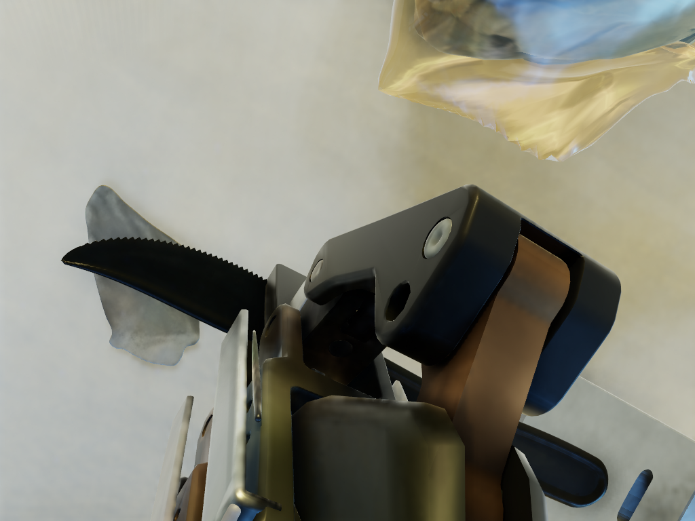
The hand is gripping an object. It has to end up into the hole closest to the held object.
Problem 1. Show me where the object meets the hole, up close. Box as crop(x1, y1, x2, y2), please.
crop(510, 351, 680, 521)
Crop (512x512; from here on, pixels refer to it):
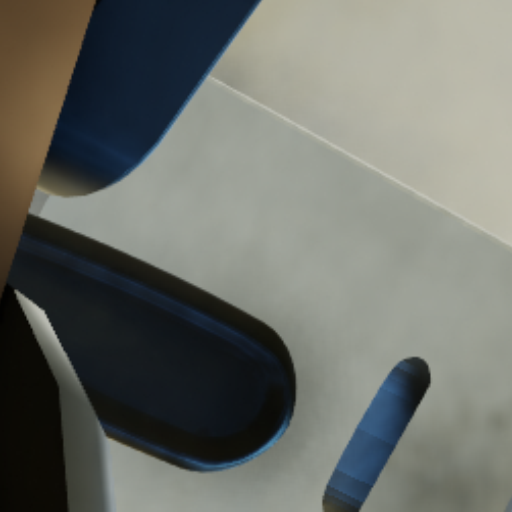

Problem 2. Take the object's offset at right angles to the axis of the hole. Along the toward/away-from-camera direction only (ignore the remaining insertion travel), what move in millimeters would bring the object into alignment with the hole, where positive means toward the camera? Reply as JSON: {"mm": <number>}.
{"mm": 5}

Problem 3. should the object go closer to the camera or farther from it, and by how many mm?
closer to the camera, 5 mm

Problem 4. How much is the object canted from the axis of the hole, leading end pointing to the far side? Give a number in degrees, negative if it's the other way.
-0.7

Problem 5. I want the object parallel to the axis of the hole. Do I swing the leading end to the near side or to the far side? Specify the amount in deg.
far side, 0.7°
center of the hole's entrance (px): (373, 440)
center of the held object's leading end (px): (281, 422)
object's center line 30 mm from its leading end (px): (83, 324)
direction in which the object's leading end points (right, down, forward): [0.85, 0.46, 0.25]
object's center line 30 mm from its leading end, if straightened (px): (84, 328)
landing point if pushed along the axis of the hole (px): (333, 447)
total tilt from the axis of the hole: 0.9°
